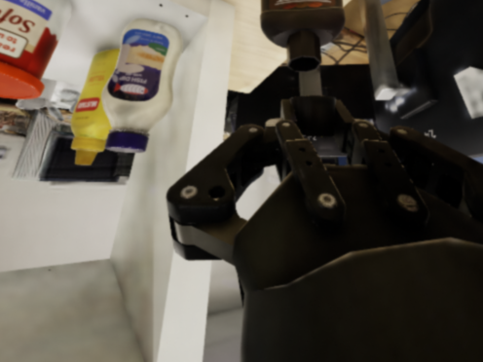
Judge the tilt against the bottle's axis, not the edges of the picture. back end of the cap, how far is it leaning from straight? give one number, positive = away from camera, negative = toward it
+14°
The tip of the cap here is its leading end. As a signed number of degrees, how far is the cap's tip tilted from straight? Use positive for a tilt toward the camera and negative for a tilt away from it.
+14°
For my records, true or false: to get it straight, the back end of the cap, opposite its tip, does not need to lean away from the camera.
True
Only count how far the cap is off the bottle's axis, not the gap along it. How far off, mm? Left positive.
-5 mm
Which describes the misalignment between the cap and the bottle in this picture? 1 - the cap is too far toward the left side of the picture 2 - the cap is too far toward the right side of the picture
2
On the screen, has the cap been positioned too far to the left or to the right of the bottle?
It has been positioned too far to the right.
